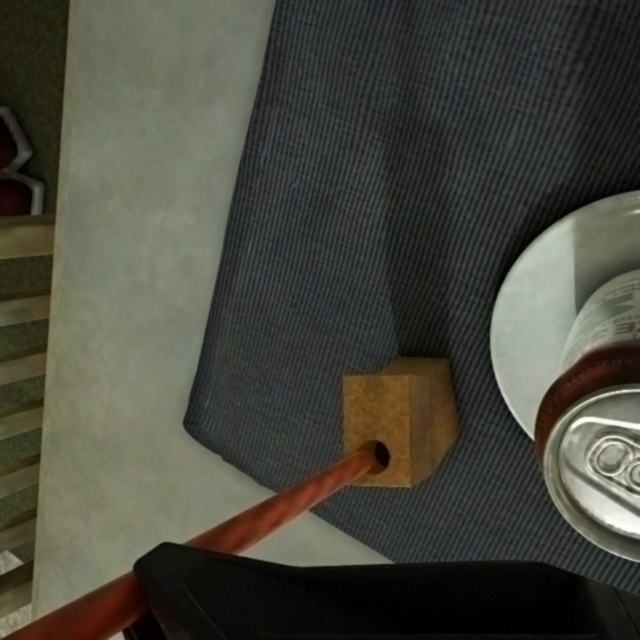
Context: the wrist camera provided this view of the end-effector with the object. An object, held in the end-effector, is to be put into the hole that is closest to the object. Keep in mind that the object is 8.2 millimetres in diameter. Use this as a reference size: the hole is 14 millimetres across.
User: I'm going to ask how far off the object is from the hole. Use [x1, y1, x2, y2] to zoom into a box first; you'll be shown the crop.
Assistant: [310, 410, 410, 510]
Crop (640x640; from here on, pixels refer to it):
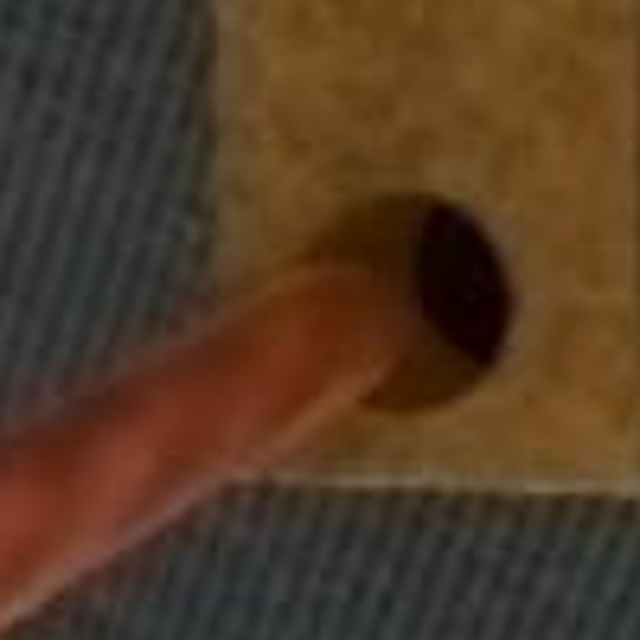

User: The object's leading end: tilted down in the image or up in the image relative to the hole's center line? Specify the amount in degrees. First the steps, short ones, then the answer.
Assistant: Leading end at (339, 326)
50 mm back along its center line: (56, 492)
If it were straight, that would be at (90, 403)
The difference has a component of 89.9 px down in the image
At about 20.21 px/mm, that's 89.9 / 20.21 = 4.4 mm
Its rear end leans asin(4.4 / 50) = 5° that way, so its leading end points up in the image
So: up, 5 deg

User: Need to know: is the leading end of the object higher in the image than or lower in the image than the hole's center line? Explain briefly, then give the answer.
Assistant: Leading end at (339, 326), hole at (402, 301)
Gap along the axis ≈ 7.9 mm
Pushed straight in, it lands at (370, 317)
Its miss has a component of 16.5 px down in the image
Scale that way ≈ 15.96 px/mm
Offset = 16.5 / 15.96 = 1.0 mm
So: lower

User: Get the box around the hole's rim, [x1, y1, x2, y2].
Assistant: [295, 189, 510, 414]

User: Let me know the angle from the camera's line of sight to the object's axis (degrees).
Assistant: 19 deg

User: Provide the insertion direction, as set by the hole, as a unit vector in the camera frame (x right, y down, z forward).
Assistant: [0.32, 0.13, 0.94]

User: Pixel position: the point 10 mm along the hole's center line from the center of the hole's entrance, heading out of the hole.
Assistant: (363, 313)

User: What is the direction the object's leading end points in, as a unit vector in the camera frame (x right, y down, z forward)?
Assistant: [0.35, 0.04, 0.94]

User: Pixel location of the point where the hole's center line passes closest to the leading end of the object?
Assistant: (371, 310)
